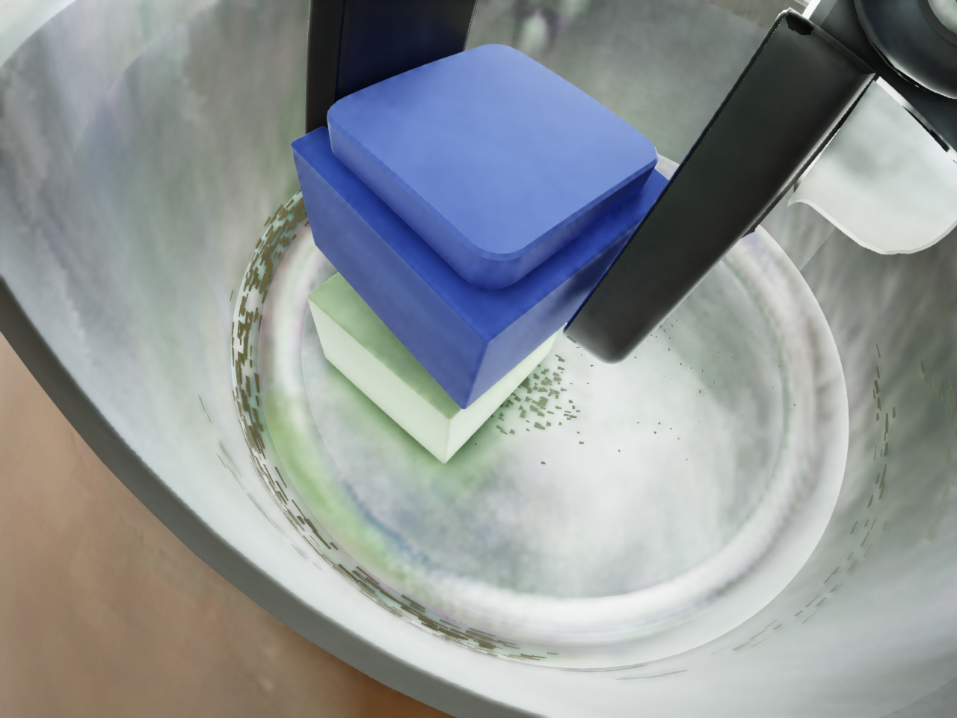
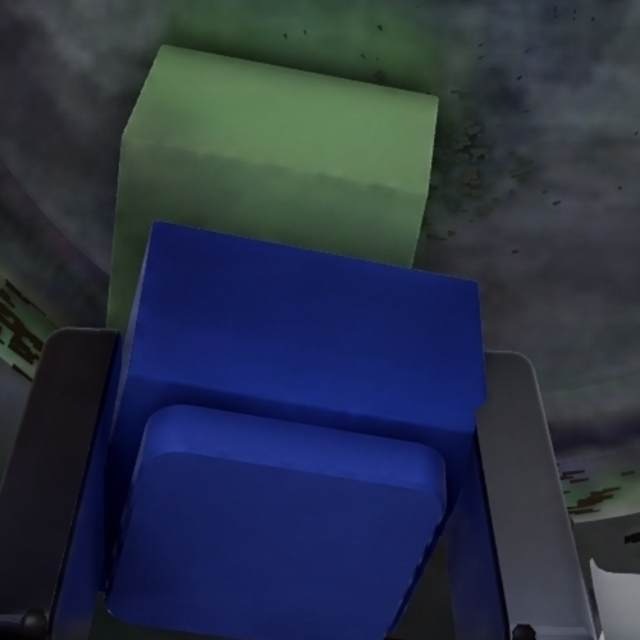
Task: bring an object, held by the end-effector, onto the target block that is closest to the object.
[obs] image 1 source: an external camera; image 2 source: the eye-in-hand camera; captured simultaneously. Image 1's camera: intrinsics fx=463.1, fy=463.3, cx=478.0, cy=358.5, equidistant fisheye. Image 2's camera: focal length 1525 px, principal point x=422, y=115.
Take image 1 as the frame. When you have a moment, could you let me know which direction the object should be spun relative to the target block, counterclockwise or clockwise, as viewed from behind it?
Counterclockwise

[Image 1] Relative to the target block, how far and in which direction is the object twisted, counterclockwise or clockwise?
It's twisted 6° clockwise.

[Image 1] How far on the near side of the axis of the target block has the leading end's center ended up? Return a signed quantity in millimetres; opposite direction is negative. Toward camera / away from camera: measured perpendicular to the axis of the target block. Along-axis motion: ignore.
2.4

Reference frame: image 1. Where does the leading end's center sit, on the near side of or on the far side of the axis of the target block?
Near side

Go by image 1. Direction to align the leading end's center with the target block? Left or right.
Left

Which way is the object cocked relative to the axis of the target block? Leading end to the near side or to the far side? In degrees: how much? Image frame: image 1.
9 degrees to the far side

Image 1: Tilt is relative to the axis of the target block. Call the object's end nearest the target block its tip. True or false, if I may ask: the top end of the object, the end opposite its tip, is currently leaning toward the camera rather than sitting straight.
True

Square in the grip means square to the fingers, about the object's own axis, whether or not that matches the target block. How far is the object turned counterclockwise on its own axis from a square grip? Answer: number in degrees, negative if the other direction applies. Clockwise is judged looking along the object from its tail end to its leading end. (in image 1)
-10

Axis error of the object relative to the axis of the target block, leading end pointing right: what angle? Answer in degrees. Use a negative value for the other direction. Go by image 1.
-1

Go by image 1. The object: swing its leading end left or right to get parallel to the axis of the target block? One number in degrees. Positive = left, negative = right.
-1
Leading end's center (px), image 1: x=471, y=256
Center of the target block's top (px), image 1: x=442, y=291
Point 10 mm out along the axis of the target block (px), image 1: x=446, y=246
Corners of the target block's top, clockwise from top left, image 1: x=303, y=293, x=439, y=202, x=576, y=293, x=449, y=420
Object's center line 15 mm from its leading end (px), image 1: x=486, y=180
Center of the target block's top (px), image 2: x=257, y=285
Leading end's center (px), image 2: x=282, y=359
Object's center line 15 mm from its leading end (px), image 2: x=275, y=480
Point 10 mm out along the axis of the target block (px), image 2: x=241, y=346
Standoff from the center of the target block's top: 11.0 mm
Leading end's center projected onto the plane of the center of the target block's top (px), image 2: x=297, y=291
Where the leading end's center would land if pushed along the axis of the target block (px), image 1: x=464, y=305
